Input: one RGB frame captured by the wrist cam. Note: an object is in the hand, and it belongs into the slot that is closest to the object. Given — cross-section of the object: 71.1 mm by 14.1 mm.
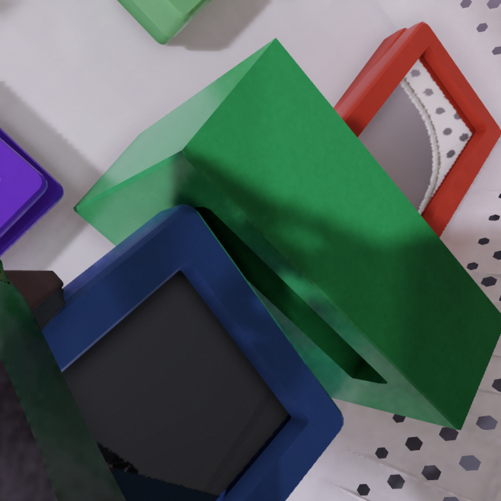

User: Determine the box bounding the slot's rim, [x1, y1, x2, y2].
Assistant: [176, 204, 391, 385]

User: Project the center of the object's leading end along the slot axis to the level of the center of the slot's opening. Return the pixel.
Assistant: [277, 293]

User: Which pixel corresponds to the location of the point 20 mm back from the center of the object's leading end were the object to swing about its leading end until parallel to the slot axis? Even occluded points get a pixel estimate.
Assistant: [219, 384]

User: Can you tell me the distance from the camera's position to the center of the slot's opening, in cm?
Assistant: 13.9 cm

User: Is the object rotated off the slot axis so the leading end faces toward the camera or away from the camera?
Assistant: Away

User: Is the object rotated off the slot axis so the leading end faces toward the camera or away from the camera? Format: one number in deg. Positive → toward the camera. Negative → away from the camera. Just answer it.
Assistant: -4

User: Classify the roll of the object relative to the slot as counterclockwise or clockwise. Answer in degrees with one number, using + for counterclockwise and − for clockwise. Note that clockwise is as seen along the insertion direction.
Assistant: 1

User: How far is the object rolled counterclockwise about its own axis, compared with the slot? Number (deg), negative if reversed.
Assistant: 1

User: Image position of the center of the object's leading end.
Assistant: [263, 316]

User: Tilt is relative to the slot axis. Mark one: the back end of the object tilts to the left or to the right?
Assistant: left

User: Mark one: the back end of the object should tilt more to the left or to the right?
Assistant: right

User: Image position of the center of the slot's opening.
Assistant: [289, 303]

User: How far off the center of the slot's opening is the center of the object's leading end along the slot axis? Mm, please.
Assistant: 7.3 mm

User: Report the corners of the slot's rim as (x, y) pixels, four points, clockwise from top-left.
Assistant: [176, 213], [204, 204], [391, 385], [351, 378]

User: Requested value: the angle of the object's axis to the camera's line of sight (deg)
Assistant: 68

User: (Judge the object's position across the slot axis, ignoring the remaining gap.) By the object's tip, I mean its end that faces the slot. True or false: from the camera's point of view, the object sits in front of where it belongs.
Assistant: True

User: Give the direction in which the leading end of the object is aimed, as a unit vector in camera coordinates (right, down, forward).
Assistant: [0.66, -0.61, 0.43]

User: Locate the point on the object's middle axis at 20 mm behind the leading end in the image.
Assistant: [207, 373]
